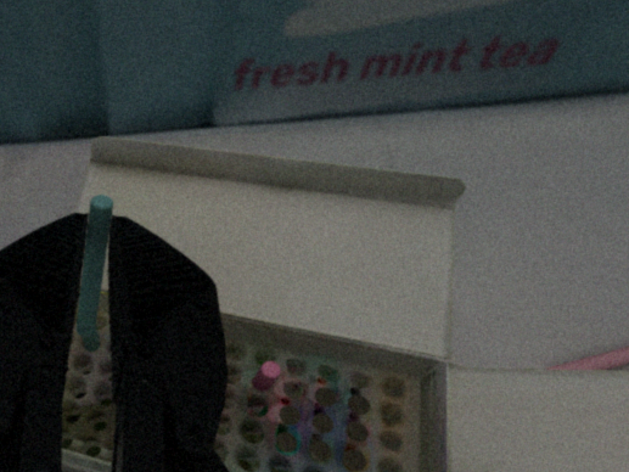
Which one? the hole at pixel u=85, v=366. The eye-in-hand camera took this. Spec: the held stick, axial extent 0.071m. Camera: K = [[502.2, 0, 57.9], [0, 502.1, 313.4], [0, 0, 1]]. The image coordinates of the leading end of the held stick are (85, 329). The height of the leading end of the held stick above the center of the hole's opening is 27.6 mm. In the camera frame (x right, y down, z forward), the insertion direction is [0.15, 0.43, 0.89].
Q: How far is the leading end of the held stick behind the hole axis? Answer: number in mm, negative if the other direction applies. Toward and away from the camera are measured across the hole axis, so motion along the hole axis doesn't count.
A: 6.4
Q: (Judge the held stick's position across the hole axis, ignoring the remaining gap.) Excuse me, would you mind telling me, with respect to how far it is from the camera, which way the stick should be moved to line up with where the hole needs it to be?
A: Nearer the camera
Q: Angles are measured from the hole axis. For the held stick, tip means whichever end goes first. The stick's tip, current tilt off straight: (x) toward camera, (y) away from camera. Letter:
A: x
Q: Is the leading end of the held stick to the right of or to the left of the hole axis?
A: right
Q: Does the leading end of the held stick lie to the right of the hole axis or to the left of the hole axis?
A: right
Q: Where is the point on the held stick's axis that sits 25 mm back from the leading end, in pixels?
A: (90, 291)
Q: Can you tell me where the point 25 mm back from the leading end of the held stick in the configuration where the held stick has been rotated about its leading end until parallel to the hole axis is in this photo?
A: (79, 304)
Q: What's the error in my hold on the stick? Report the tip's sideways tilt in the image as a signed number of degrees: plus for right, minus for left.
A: -13.6°
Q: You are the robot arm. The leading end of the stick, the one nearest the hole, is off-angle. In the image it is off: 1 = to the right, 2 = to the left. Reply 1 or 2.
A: 2
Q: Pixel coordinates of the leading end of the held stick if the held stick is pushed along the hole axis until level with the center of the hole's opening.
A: (91, 352)
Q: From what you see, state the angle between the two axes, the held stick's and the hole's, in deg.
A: 18.4
